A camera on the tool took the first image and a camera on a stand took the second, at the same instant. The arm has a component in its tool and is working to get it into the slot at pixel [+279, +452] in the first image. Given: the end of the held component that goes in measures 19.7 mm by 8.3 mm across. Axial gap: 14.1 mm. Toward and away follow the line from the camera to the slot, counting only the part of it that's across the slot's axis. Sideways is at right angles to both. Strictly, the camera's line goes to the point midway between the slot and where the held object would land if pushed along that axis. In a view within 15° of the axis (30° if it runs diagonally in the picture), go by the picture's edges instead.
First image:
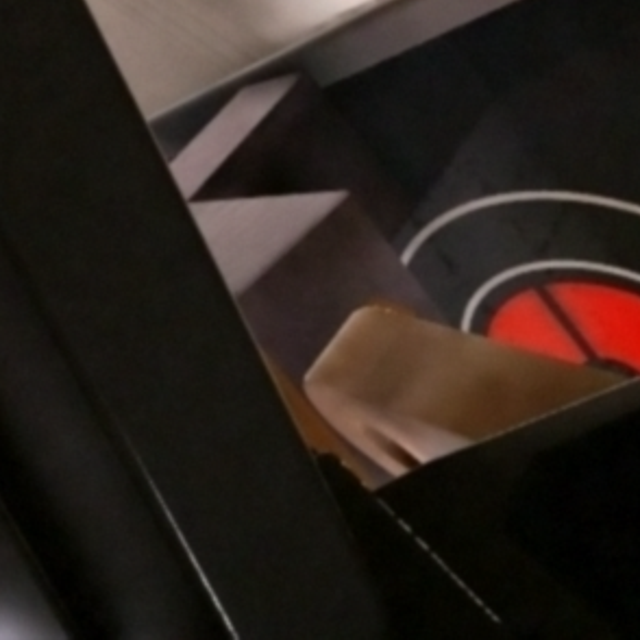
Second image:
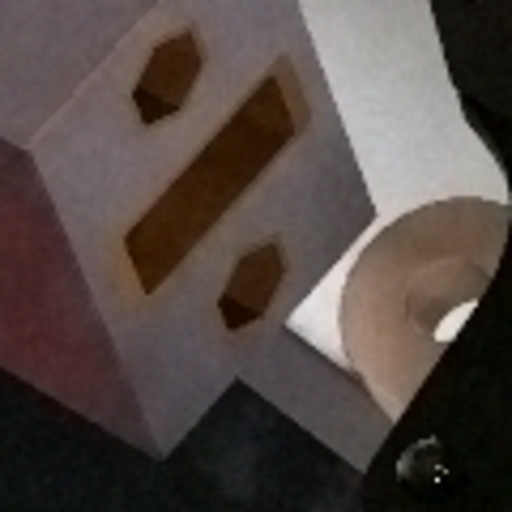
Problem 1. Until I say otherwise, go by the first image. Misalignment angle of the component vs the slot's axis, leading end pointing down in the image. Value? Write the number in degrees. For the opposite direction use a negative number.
-3

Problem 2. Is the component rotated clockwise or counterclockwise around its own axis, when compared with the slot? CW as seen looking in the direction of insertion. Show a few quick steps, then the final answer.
Across its leading end, its midline runs from (332, 428) to (385, 356)
Matched to the slot, that would run from (328, 424) to (388, 360)
So it's rolled about 8° counterclockwise
Final answer: Counterclockwise

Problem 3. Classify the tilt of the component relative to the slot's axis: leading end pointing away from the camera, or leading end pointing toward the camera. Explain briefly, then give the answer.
If it were straight, the component would be seen about 28° from end-on
It's seen about 34° from end-on
Its tail end leans 34 - 28 = 6° away from the camera, so its leading end points toward the camera
Final answer: Toward
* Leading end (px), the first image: (359, 391)
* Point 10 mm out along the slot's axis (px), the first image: (321, 467)
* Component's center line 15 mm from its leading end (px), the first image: (454, 423)
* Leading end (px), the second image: (383, 260)
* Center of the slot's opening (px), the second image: (210, 184)
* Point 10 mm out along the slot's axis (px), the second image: (298, 234)
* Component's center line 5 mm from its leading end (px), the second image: (423, 290)
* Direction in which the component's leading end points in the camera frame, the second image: [-0.63, -0.47, 0.62]
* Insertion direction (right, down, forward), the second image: [-0.71, -0.38, 0.59]
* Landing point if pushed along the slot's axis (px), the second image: (258, 190)
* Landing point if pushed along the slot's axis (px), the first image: (297, 377)

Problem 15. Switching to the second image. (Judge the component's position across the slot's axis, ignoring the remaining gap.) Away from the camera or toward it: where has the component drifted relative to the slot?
Away from it
